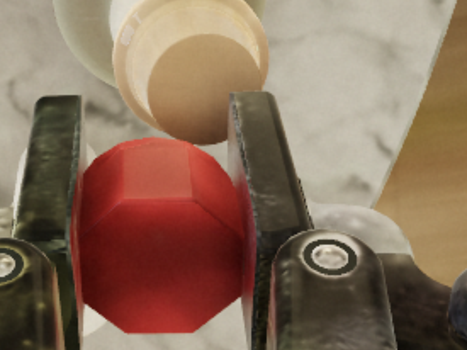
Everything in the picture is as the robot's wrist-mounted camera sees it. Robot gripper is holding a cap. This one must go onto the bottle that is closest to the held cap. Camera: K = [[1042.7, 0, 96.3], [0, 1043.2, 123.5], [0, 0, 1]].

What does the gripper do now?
Swing the cap's rear end 6.2° right and 12.3° closer to the camera, pivoting on its leading end. Shift the cap 12.2 mm right and 11.5 mm closer to the camera. Then slide it straight on.
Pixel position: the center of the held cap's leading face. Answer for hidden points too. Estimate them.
[154, 206]
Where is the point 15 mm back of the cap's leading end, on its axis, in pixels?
[158, 271]
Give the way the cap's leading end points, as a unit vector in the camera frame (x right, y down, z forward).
[0.01, -0.51, 0.86]
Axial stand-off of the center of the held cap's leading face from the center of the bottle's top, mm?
9.8 mm
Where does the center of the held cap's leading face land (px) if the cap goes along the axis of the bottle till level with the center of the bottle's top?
[149, 182]
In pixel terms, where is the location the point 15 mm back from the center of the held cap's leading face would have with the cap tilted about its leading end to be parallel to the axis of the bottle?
[163, 248]
